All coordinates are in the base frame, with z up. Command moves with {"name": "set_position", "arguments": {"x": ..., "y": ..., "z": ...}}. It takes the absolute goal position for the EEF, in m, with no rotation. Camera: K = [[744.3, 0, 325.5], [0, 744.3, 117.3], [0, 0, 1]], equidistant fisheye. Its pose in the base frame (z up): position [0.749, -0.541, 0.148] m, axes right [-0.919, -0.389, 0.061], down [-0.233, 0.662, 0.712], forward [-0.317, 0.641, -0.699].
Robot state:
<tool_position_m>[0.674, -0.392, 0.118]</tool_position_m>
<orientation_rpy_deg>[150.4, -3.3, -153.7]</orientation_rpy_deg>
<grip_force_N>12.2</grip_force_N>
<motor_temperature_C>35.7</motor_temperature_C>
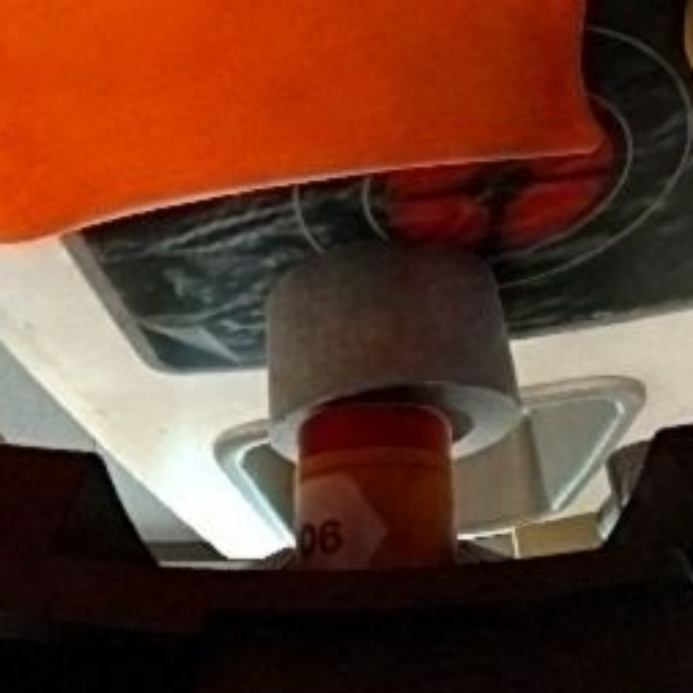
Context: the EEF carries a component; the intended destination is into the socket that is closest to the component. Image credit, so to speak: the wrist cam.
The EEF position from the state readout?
[0.674, -0.392, 0.118]
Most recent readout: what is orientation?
[150.4, -3.3, -153.7]
